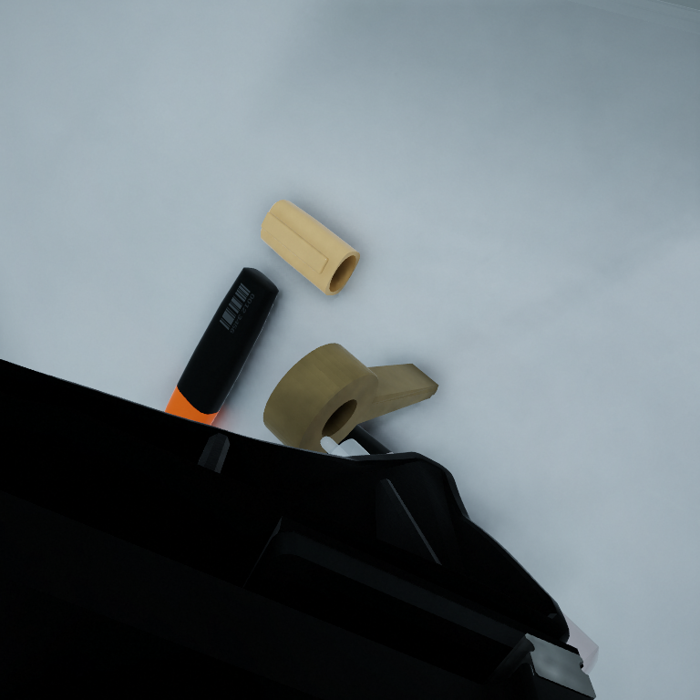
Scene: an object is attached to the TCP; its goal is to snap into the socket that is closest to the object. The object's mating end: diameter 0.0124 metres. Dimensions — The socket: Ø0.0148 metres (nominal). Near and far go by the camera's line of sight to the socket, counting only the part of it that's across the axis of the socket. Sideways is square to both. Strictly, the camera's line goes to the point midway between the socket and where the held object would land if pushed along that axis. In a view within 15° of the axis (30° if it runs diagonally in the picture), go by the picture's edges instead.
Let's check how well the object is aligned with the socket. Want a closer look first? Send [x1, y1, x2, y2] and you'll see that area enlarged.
[230, 370, 370, 510]
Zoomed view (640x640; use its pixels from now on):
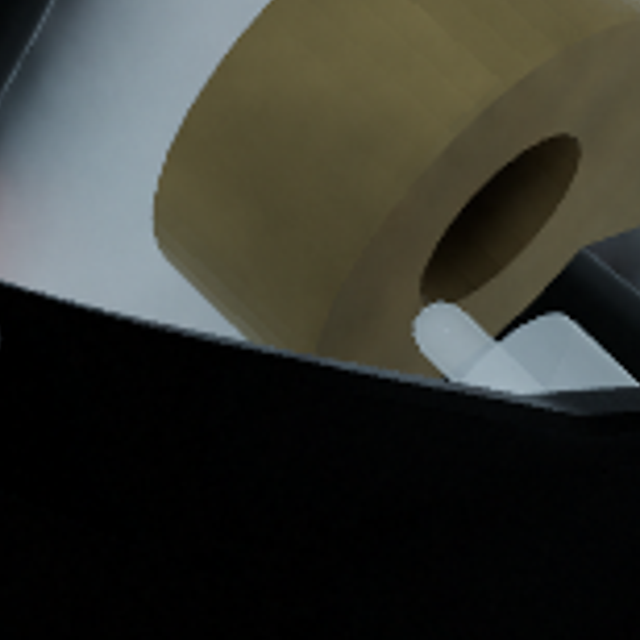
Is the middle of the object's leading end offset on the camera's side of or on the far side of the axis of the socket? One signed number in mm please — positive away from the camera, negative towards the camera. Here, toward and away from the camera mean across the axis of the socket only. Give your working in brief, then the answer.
Leading end at x=423, y=312, socket at x=501, y=221
Gap along the axis ≈ 0.4 mm
Pushed straight in, it lands at x=419, y=308
Its miss has a component of 1.3 px towards the camera
Scale that way ≈ 4.97 px/mm
Offset = 1.3 / 4.97 = 0.3 mm
Answer: -0.3
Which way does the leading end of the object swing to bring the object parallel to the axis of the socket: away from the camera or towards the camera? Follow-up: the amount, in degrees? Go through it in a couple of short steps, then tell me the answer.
Leading end at x=423, y=312
10 mm back along its center line: x=525, y=412
If it were straight, that would be at x=529, y=413
The difference has a component of 2.8 px towards the camera
At about 4.36 px/mm, that's 2.8 / 4.36 = 0.6 mm
Its rear end leans asin(0.6 / 10) = 3° that way, so its leading end points away from the camera
Answer: 3° towards
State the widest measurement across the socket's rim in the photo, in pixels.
223
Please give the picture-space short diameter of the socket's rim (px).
73
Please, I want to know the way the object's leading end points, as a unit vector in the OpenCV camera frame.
[-0.68, -0.58, 0.45]
